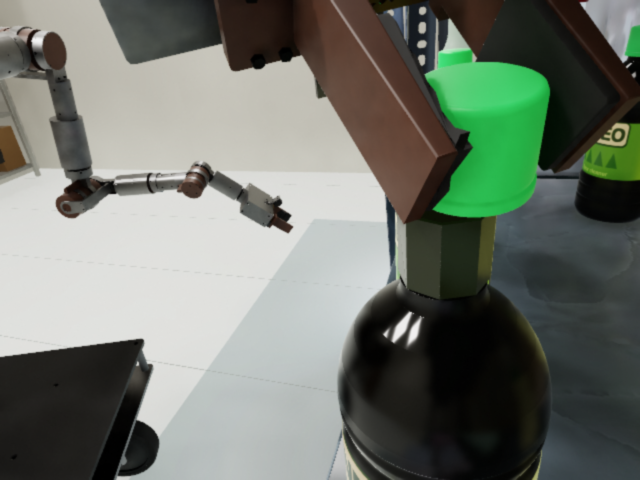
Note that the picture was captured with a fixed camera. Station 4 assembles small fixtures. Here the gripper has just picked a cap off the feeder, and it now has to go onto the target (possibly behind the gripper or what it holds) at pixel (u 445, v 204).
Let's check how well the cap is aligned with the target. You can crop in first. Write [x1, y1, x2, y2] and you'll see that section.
[320, 0, 610, 290]
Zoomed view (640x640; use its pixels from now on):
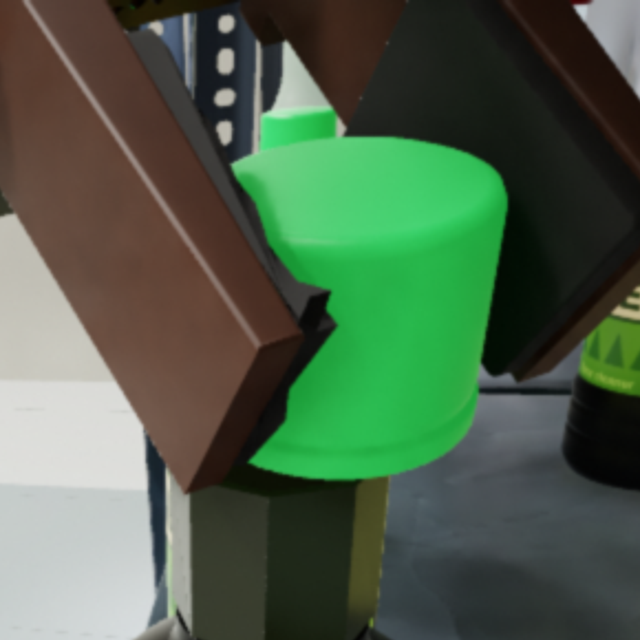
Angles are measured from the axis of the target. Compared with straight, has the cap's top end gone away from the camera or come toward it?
Toward
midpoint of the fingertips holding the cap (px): (422, 355)
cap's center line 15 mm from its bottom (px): (339, 278)
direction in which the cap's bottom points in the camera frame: [0.13, 0.77, 0.63]
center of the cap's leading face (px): (327, 400)
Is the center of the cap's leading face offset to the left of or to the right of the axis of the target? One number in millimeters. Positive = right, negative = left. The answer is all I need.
5.3
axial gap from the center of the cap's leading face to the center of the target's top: 5.9 mm
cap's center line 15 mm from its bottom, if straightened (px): (336, 268)
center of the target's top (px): (277, 450)
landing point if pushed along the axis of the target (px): (324, 448)
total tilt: 12 deg
